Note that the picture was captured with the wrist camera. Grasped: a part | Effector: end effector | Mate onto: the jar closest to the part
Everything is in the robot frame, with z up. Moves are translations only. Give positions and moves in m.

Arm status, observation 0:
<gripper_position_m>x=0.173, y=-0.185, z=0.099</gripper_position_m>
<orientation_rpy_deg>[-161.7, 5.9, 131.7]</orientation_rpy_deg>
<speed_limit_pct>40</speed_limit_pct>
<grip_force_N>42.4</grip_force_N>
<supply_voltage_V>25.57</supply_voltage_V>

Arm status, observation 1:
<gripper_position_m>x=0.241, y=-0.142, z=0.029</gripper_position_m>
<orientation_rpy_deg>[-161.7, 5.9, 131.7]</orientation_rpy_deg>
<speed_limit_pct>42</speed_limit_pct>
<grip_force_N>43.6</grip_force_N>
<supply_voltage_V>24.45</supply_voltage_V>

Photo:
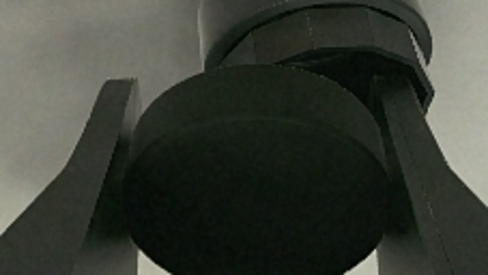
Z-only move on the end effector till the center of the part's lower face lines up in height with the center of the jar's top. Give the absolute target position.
x=0.241, y=-0.142, z=0.021

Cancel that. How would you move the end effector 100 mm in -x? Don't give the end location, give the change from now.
x=-0.100, y=0.000, z=0.000

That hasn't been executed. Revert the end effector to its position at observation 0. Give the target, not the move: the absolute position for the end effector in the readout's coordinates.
x=0.173, y=-0.185, z=0.099
